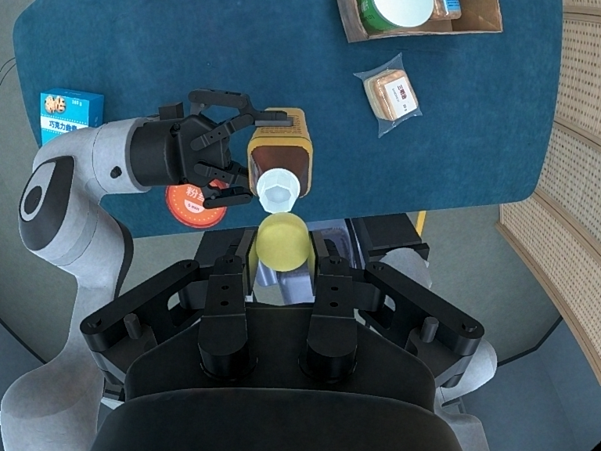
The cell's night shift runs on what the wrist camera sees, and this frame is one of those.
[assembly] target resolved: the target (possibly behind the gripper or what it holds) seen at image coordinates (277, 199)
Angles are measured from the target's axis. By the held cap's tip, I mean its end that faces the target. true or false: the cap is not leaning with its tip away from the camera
false
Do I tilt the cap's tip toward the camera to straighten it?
Yes.
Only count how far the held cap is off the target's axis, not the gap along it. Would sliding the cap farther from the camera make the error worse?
Yes
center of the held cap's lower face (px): (283, 236)
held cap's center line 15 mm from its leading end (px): (283, 246)
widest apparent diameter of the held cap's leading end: 51 px
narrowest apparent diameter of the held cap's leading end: 46 px
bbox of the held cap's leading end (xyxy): [257, 212, 308, 258]
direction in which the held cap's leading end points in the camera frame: [-0.06, -0.36, 0.93]
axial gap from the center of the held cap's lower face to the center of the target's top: 35.7 mm
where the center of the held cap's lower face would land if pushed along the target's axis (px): (284, 205)
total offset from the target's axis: 6.7 mm
